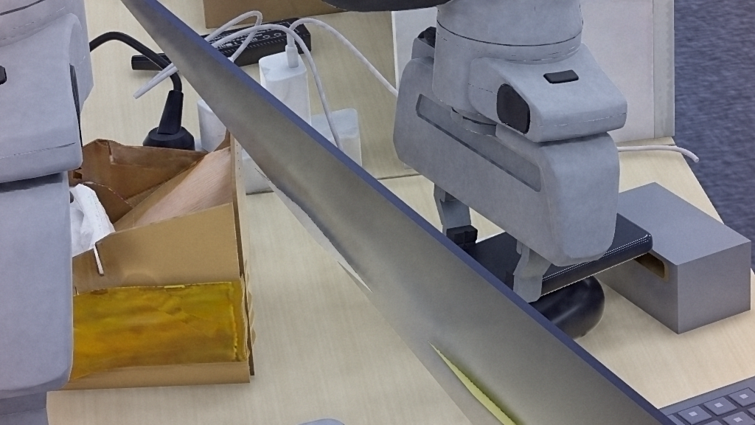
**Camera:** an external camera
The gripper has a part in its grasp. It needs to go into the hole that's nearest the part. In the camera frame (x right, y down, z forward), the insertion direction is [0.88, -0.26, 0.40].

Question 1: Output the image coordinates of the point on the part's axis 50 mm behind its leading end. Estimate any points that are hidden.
(561, 247)
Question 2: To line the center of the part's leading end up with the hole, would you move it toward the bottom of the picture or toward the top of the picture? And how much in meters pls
Down, 0.0185 m
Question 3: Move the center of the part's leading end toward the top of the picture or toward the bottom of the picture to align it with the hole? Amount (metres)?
Down, 0.0185 m
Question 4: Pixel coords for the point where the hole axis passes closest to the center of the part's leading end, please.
(628, 251)
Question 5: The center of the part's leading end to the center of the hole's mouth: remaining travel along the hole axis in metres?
0.0028 m
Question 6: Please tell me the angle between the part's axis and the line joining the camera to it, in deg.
61.2 deg
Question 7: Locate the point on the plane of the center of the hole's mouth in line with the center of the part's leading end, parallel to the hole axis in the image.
(629, 220)
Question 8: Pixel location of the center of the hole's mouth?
(631, 249)
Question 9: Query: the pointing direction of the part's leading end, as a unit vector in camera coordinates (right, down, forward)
[0.86, -0.33, 0.40]
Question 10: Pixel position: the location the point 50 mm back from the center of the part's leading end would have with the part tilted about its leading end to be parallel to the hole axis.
(560, 242)
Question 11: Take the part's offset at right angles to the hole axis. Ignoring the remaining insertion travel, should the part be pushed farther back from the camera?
Yes.
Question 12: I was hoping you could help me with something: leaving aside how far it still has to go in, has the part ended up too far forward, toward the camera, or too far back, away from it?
forward
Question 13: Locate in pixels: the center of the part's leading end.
(625, 221)
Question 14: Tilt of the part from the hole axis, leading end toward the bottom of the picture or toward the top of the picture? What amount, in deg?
Up, 3.8 deg
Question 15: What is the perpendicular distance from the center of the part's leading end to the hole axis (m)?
0.0203 m
